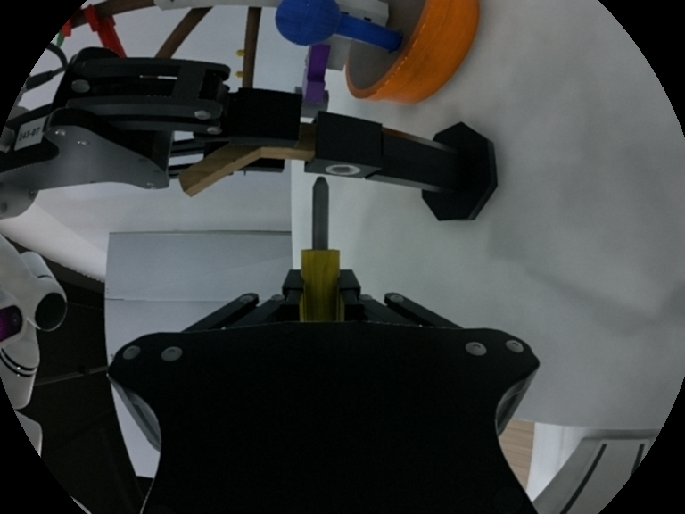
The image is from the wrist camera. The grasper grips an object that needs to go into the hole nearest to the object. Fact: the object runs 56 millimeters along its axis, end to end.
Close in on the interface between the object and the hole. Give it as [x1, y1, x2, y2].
[260, 150, 380, 270]
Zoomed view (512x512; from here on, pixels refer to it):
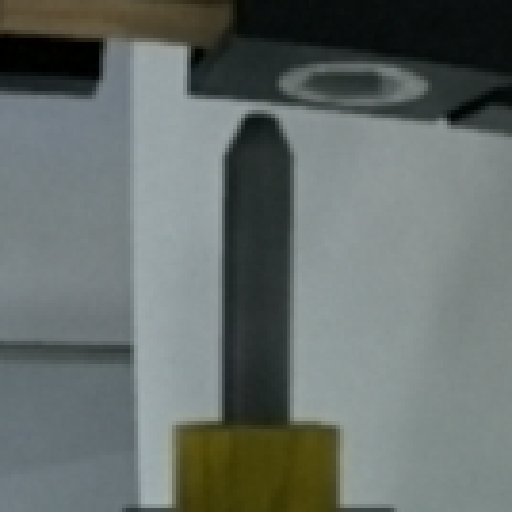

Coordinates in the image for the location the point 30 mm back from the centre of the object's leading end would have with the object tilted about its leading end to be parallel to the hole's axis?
(249, 444)

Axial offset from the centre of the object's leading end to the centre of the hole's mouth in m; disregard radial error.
0.0041 m

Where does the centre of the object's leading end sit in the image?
(259, 114)

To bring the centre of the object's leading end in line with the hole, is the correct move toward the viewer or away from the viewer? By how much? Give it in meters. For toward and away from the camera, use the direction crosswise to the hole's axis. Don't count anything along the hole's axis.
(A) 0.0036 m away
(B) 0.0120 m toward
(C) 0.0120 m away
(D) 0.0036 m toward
A

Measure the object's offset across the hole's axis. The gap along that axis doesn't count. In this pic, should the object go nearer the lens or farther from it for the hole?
Farther

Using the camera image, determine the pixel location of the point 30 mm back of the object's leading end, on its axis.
(255, 444)

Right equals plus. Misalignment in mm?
-8.5 mm

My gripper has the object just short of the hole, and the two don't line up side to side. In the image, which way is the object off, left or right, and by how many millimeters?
Left, 8.5 mm

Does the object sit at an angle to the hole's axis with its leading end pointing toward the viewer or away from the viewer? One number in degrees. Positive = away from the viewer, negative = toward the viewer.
-1

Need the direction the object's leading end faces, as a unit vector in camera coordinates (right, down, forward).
[0.01, -1.00, -0.08]

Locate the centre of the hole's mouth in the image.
(352, 85)
